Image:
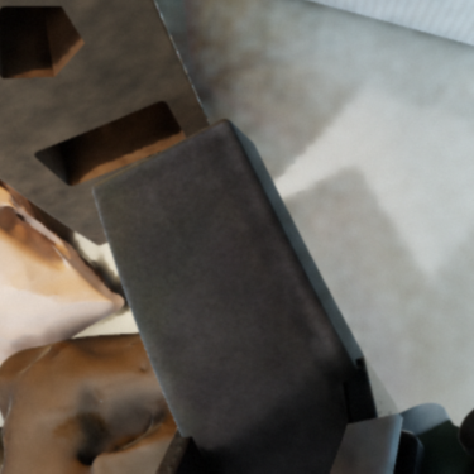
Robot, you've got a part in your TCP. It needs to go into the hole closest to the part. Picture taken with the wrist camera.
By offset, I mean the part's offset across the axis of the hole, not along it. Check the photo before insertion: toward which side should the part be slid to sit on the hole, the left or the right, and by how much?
The left, 18 mm
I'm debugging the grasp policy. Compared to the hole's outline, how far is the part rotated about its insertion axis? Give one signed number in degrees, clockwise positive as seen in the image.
-11°
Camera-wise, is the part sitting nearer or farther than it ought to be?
nearer
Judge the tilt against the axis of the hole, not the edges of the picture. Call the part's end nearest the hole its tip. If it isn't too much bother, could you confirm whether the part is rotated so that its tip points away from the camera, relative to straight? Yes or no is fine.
No
